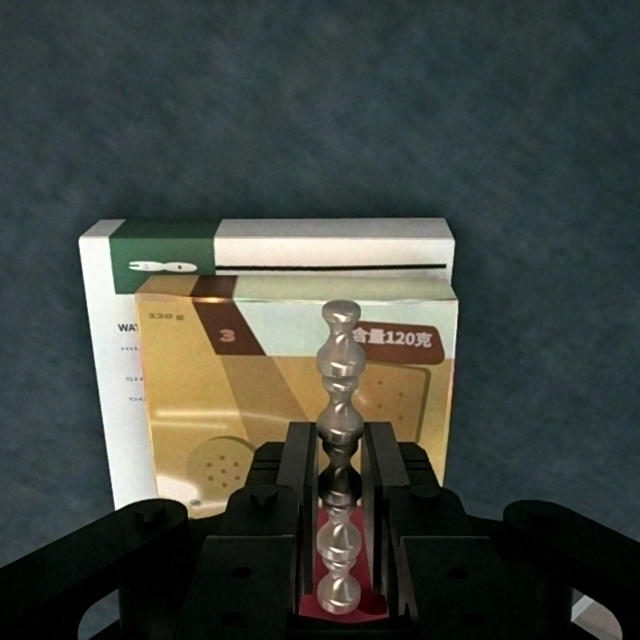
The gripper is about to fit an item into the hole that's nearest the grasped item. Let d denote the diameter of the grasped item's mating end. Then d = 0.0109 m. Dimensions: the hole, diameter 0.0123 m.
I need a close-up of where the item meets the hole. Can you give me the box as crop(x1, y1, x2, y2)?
crop(240, 420, 460, 640)
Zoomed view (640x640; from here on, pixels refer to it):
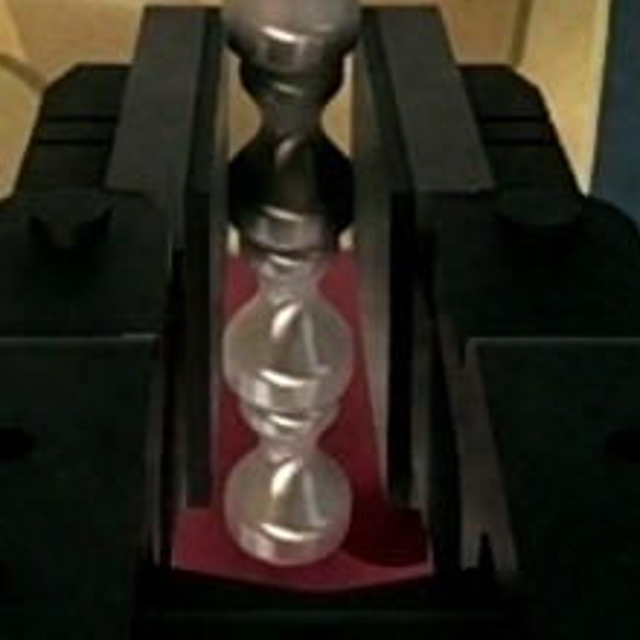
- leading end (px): (287, 523)
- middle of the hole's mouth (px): (390, 513)
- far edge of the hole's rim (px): (390, 461)
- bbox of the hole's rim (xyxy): [321, 461, 459, 567]
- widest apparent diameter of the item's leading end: 125 px
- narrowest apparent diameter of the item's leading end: 92 px
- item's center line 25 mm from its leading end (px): (290, 285)
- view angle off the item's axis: 47 degrees
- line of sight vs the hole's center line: 45 degrees
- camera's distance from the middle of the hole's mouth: 18.9 cm
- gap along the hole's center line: 3 mm
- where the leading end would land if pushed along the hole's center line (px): (287, 549)

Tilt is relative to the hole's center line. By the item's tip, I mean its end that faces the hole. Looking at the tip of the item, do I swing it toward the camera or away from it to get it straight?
Away

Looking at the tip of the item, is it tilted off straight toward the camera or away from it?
Toward

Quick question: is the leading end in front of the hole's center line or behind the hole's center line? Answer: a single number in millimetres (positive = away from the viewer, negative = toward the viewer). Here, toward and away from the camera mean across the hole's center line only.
-5

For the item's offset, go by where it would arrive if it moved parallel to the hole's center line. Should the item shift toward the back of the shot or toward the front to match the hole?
Toward the back

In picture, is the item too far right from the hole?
No
